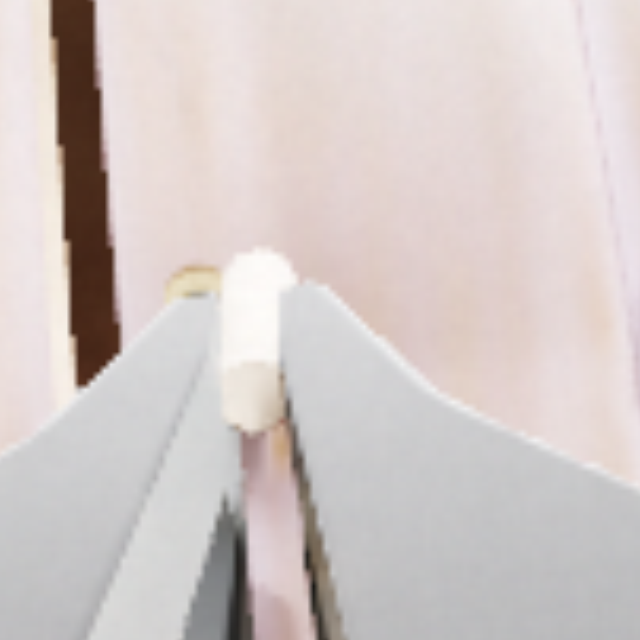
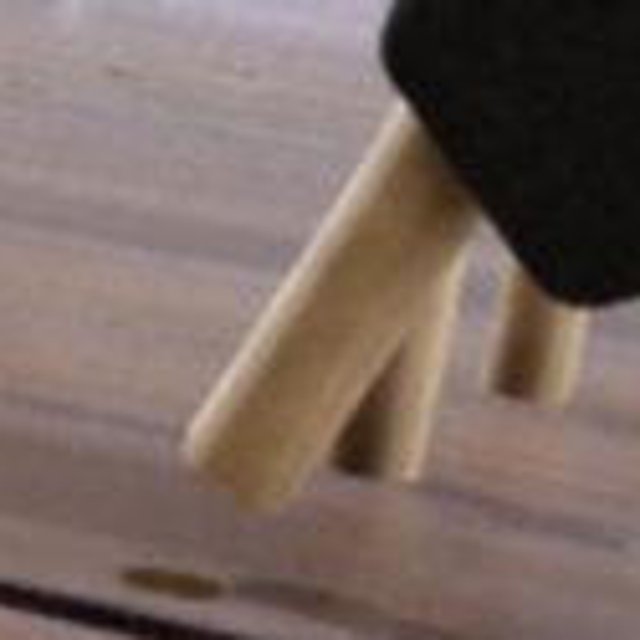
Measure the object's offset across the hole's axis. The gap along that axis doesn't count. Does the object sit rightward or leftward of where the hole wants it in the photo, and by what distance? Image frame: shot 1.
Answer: Rightward, 4.7 mm
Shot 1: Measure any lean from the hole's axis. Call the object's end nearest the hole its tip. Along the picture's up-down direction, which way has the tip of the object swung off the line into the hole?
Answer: Upward
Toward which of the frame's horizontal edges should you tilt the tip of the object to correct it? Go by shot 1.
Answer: Toward the bottom edge
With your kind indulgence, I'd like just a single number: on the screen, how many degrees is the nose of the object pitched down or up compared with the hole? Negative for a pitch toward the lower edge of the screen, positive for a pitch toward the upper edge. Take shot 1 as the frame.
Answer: +24°
